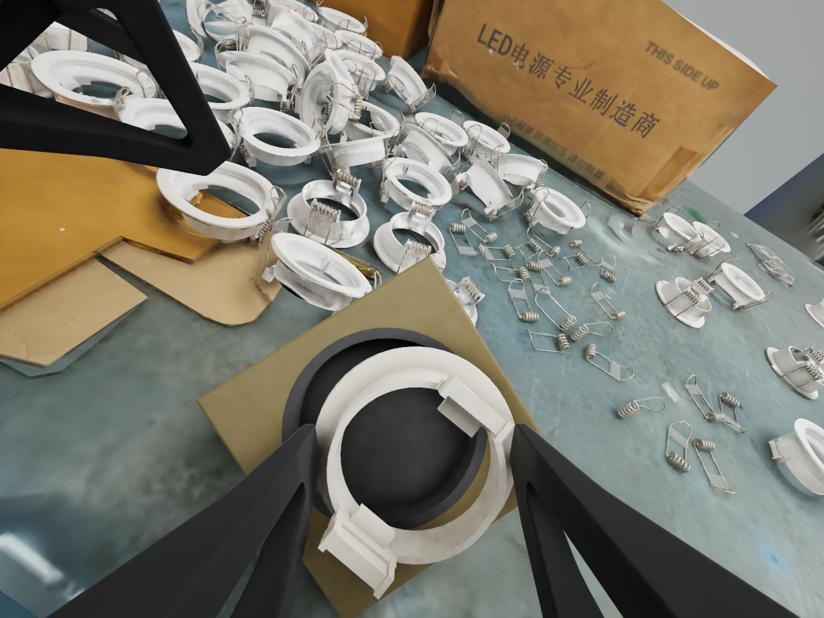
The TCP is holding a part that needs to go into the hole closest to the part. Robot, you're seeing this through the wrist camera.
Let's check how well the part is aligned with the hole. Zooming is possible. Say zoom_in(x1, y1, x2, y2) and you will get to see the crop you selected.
zoom_in(260, 238, 640, 618)
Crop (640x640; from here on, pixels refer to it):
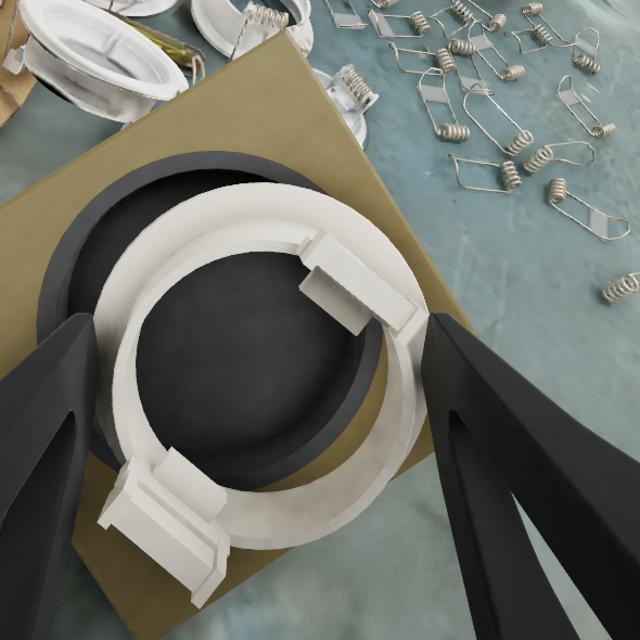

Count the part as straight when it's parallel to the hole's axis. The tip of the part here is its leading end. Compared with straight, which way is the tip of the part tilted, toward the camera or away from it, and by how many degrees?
Away from the camera, 4°

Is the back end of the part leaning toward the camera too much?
Yes

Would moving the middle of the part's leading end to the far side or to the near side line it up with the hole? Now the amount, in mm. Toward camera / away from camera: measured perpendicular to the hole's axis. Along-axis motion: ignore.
2 mm to the near side

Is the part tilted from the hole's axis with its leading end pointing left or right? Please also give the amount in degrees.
3 degrees right

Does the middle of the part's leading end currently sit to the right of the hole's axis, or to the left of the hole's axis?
right

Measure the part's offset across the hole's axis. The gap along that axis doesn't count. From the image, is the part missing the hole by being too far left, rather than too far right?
No

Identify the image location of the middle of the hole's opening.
(213, 323)

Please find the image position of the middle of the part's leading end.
(261, 354)

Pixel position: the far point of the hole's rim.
(231, 477)

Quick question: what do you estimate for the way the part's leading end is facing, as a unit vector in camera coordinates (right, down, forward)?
[-0.01, 0.06, 1.00]

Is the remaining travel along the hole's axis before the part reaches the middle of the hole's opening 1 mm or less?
no

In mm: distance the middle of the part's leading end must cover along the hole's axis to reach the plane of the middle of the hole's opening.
14 mm

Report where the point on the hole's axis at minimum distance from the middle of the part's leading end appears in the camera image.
(213, 350)

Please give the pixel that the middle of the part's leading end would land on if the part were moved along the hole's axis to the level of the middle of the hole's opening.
(255, 328)

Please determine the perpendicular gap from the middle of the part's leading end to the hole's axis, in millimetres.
9
